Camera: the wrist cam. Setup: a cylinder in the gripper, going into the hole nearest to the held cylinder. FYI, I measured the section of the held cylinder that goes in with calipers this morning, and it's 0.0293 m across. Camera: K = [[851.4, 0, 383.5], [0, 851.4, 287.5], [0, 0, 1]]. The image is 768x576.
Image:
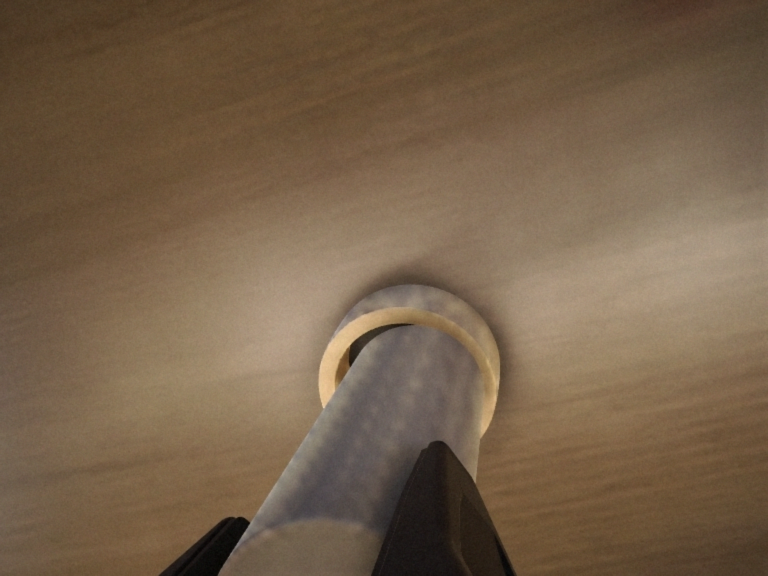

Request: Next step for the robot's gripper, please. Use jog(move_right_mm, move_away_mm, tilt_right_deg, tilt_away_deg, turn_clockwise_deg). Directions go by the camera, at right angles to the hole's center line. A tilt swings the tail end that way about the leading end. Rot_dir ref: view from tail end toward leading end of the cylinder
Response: jog(-2.2, 4.1, 0, 9, 0)
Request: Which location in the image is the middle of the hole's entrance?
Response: (405, 391)
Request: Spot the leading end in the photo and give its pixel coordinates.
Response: (416, 389)
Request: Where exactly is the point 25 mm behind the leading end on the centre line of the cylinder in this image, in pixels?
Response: (402, 432)
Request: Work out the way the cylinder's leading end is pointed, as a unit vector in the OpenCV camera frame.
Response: [0.14, -0.20, 0.97]
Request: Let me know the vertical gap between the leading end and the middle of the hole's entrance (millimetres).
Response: 5.2 mm
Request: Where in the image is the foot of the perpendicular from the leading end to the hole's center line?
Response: (401, 402)
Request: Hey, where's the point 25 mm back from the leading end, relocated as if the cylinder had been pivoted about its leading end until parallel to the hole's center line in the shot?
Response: (397, 449)
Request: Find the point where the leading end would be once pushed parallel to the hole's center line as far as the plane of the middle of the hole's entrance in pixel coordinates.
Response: (419, 378)
